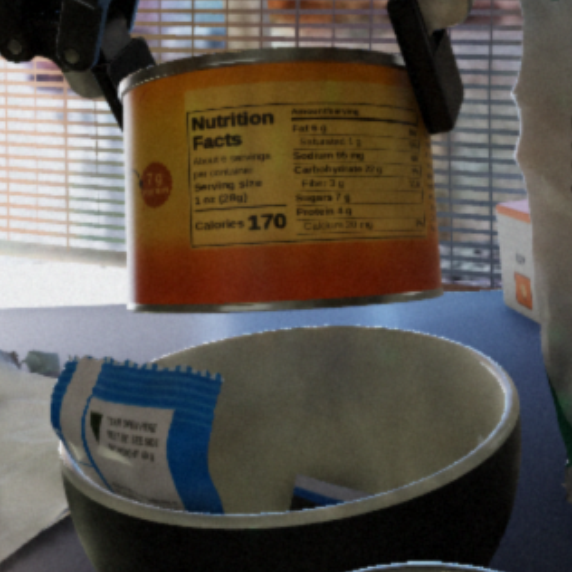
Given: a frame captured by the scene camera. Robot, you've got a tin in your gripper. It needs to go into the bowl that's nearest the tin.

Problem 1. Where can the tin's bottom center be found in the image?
(285,301)
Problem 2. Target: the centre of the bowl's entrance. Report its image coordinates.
(286,397)
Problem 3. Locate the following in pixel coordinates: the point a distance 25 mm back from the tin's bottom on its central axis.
(280,208)
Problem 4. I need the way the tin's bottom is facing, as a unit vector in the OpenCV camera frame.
[0.05, 0.99, -0.14]
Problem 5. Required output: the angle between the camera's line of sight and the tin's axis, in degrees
87°
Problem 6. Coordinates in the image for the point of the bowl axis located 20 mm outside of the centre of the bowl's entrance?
(278,322)
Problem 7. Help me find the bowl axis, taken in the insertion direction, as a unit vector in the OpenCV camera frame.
[0.11, 0.99, 0.09]
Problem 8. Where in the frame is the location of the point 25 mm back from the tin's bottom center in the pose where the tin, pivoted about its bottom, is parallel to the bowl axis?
(274,210)
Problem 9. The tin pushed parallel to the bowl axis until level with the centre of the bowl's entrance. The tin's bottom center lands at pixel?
(294,381)
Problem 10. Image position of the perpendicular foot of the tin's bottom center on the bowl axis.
(277,314)
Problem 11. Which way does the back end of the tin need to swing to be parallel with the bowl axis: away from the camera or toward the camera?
toward
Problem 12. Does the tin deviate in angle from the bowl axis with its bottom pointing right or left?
left
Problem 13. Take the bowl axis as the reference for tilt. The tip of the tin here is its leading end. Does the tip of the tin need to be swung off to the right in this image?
Yes.
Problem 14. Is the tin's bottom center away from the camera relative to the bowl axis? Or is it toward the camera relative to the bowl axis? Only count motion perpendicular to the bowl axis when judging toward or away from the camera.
away
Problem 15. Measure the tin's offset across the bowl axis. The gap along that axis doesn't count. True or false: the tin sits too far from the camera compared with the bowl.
True
